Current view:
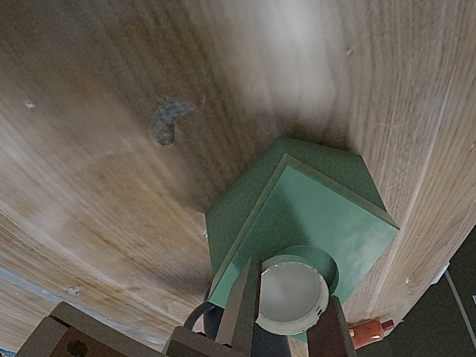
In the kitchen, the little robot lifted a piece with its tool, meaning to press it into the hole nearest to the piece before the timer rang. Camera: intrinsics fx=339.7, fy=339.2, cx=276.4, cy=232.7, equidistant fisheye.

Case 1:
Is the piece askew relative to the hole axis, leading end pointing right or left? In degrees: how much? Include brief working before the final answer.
Leading end at (285, 289)
10 mm back along its center line: (288, 297)
If it were straight, that would be at (285, 300)
The difference has a component of 2.6 px right
At about 2.06 px/mm, that's 2.6 / 2.06 = 1.3 mm
Its back end leans asin(1.3 / 10) = 7° that way, so its leading end points left
Answer: 7° left
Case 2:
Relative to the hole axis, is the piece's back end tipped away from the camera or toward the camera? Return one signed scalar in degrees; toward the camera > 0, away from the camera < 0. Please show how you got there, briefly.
Leading end at (285, 289)
10 mm back along its center line: (288, 297)
If it were straight, that would be at (285, 300)
The difference has a component of 2.8 px toward the camera
At about 1.66 px/mm, that's 2.8 / 1.66 = 1.7 mm
Its back end leans asin(1.7 / 10) = 10° that way, so its leading end points away from the camera
Answer: 10
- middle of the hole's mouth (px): (301, 279)
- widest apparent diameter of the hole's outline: 76 px
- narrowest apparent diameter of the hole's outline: 64 px
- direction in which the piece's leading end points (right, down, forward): [-0.11, -0.24, 0.96]
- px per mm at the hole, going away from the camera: 1.6
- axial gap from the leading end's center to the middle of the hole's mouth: 8.6 mm
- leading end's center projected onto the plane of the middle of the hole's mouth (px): (284, 280)
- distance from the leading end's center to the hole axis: 8.6 mm
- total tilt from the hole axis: 12°
